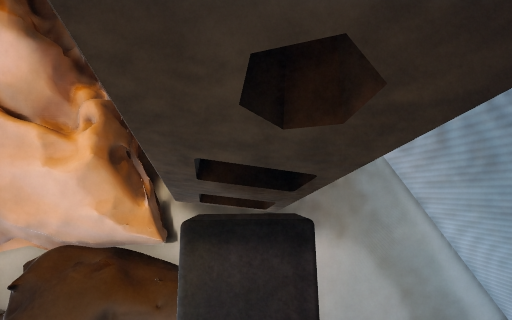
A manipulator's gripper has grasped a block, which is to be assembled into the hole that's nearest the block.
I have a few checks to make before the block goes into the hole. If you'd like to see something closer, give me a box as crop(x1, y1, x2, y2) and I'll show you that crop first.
crop(110, 70, 360, 320)
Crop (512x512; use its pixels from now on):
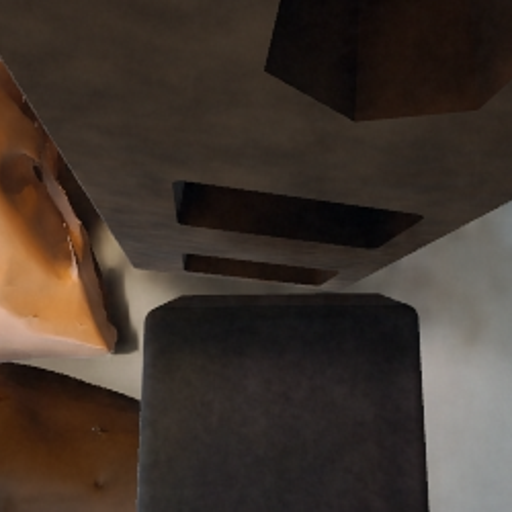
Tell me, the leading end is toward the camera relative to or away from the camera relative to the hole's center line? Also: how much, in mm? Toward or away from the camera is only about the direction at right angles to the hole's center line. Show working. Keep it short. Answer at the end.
Leading end at (282, 298), hole at (291, 220)
Gap along the axis ≈ 17.3 mm
Pushed straight in, it lands at (289, 218)
Its miss has a component of 2.1 px toward the camera
Scale that way ≈ 1.37 px/mm
Offset = 2.1 / 1.37 = 1.5 mm
Answer: Toward, 1.5 mm
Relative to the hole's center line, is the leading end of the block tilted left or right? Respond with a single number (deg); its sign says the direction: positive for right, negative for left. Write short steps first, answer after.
Leading end at (282, 298)
30 mm back along its center line: (283, 455)
If it were straight, that would be at (267, 465)
The difference has a component of 15.0 px right
At about 5.3 px/mm, that's 15.0 / 5.3 = 2.8 mm
Its back end leans asin(2.8 / 30) = 5° that way, so its leading end points left
Answer: -5
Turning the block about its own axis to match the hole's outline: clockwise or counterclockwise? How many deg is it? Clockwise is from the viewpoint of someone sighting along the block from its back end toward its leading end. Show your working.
Across its leading end, its midline runs from (162, 300) to (399, 296)
Matched to the hole, that would run from (159, 301) to (393, 295)
So it's rolled about 8° counterclockwise
Answer: Clockwise, 8 degrees
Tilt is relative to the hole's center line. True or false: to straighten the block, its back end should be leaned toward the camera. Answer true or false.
true
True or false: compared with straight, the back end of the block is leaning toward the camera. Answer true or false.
false
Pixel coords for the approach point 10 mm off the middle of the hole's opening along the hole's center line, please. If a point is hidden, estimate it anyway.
(287, 265)
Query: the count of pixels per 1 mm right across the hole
4.5
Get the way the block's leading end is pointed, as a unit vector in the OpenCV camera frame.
[-0.01, -0.99, 0.15]
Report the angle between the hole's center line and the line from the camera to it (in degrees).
73 degrees
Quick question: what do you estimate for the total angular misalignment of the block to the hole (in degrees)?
14 degrees
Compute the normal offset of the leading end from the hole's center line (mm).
1.6 mm
